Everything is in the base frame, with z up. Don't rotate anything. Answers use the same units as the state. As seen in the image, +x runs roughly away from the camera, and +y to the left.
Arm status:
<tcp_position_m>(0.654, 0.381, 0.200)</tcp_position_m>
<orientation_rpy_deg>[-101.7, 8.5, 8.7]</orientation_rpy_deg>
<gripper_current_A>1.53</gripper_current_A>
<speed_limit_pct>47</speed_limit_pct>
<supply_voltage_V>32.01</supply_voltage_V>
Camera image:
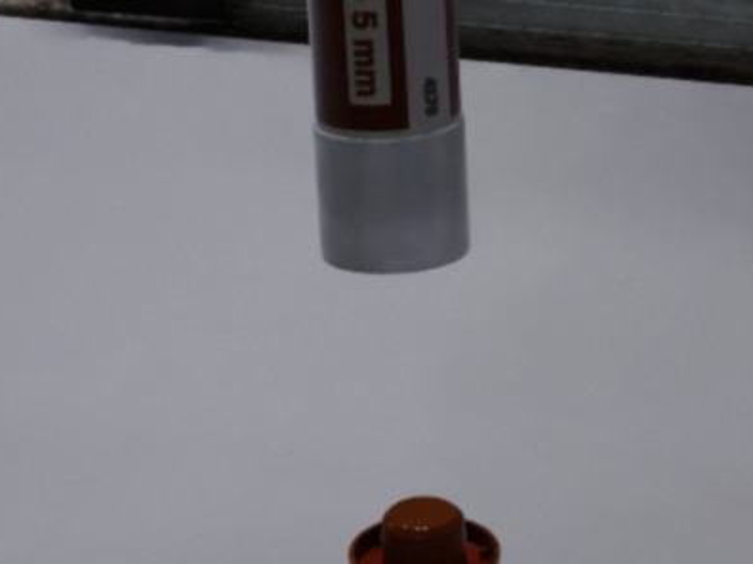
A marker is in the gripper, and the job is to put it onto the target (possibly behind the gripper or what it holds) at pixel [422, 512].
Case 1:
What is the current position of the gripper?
(0.654, 0.381, 0.200)

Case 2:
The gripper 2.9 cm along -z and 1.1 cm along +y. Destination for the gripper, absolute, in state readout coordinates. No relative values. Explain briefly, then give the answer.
Now at (0.654, 0.381, 0.200)
Move by (0.000, 0.011, -0.029)
x: 0.654 + 0.000 = 0.654
y: 0.381 + 0.011 = 0.392
z: 0.200 - 0.029 = 0.171
Answer: (0.654, 0.392, 0.171)
